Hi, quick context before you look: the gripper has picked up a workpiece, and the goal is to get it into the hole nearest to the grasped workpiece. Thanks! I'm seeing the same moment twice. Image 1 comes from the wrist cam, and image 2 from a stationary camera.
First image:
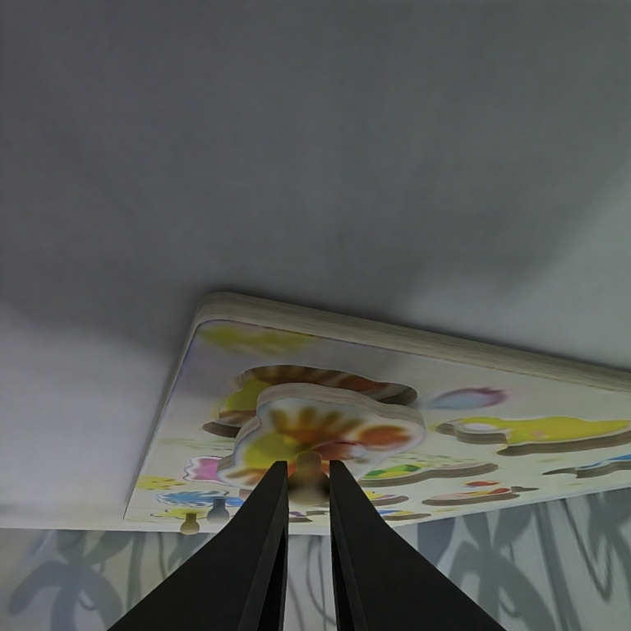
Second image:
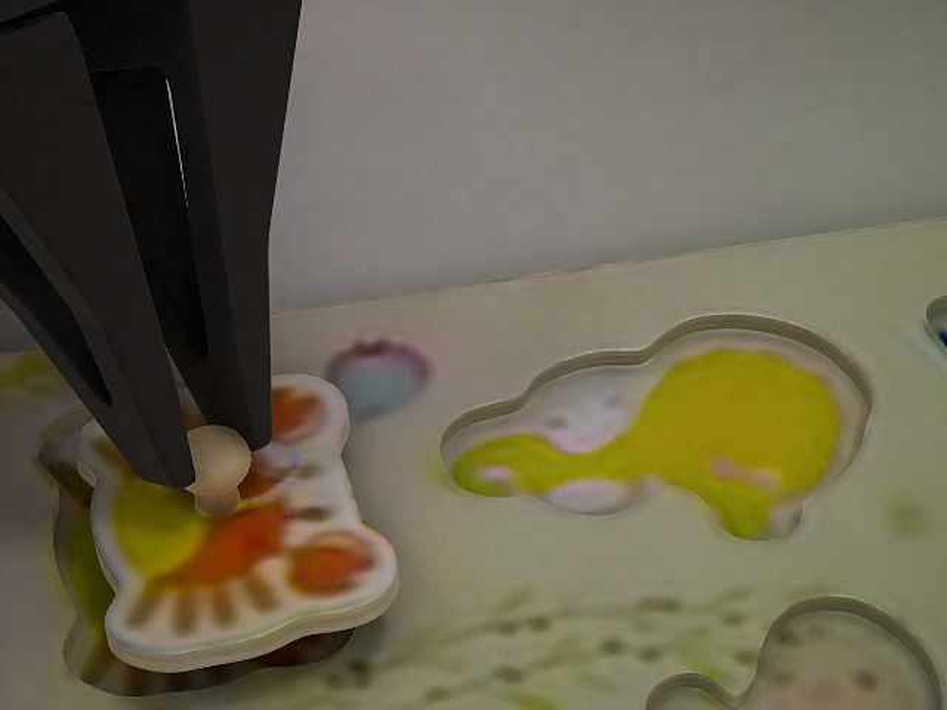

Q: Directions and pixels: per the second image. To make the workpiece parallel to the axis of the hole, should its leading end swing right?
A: No
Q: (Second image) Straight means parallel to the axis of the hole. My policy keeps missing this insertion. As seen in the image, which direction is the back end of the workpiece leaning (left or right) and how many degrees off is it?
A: Left, 6 degrees
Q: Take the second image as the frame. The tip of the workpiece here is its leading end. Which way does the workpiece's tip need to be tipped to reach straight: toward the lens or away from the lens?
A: Away from the lens, by 9°.
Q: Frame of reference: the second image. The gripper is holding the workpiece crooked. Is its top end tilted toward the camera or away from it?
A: away
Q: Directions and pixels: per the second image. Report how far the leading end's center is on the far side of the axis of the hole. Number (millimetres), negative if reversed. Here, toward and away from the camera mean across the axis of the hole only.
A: -4.1
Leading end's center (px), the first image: (313, 445)
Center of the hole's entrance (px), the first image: (302, 414)
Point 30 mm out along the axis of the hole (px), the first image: (301, 540)
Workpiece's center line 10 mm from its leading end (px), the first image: (313, 482)
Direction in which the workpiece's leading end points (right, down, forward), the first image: [0.00, -0.75, 0.66]
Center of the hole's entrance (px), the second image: (194, 529)
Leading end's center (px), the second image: (233, 521)
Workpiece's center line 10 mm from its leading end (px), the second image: (225, 472)
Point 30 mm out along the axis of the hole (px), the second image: (188, 400)
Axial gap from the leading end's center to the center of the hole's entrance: 6.6 mm
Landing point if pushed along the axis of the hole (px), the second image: (234, 548)
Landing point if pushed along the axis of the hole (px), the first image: (313, 421)
